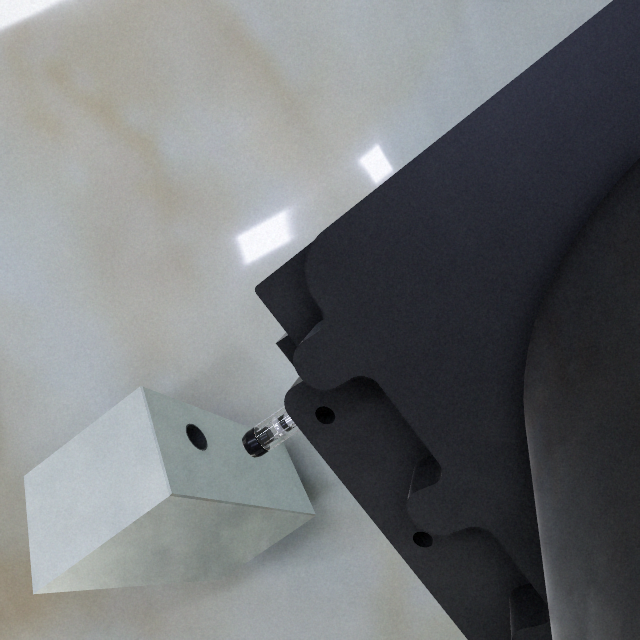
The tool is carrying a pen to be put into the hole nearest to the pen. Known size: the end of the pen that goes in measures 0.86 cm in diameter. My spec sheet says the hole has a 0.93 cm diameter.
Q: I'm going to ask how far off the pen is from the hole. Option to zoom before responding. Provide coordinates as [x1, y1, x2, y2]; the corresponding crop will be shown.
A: [150, 400, 320, 570]
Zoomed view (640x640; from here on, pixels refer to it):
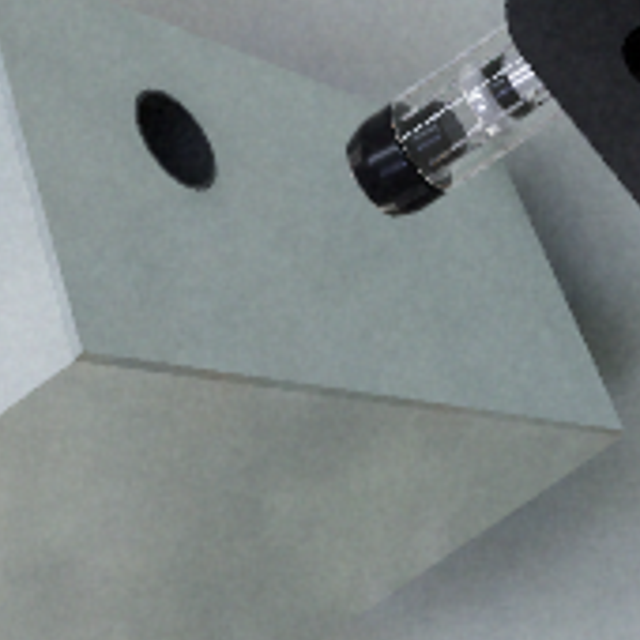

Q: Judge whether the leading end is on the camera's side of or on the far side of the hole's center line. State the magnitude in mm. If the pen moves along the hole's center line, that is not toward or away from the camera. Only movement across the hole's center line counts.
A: 9.1 mm to the camera's side

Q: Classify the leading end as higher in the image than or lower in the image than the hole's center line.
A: Lower

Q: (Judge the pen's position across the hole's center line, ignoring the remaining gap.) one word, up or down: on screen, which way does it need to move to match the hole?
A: up

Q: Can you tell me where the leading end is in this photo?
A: (372, 178)

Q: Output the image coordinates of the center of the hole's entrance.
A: (176, 139)

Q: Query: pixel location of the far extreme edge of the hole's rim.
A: (197, 125)

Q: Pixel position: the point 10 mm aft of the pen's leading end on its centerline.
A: (471, 111)

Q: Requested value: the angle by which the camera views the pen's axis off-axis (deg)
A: 68.2

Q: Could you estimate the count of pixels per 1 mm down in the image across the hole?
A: 11.4

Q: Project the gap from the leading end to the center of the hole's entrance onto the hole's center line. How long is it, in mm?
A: 16.7 mm

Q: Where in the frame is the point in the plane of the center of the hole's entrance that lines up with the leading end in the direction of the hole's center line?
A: (215, 291)
